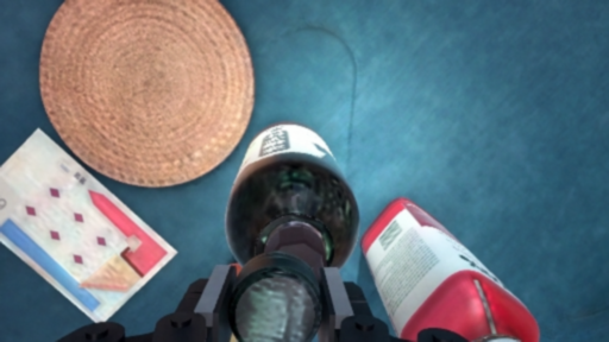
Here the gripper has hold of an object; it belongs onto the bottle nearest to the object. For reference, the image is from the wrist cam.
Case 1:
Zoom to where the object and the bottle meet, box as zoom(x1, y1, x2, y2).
zoom(170, 162, 350, 342)
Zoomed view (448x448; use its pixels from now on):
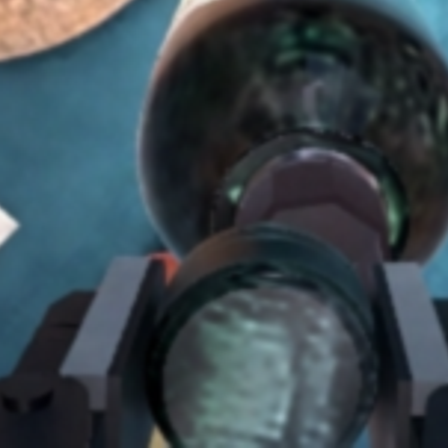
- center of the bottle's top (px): (315, 269)
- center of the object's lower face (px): (264, 323)
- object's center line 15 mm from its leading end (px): (263, 369)
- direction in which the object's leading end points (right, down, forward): [-0.05, -0.10, 0.99]
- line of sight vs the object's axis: 22°
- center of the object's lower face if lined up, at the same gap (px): (317, 296)
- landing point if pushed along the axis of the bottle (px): (265, 295)
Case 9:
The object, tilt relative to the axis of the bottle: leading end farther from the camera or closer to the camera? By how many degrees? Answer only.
farther, 7°
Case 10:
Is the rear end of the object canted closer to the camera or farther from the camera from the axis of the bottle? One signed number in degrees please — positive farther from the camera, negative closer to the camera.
-7
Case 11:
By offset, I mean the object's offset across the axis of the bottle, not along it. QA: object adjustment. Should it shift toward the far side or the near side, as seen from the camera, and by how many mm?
Near side, 3.8 mm
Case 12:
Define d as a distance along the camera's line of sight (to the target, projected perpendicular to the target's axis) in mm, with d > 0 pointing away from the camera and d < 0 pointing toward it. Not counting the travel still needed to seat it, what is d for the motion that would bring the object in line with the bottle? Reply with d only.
-3.8
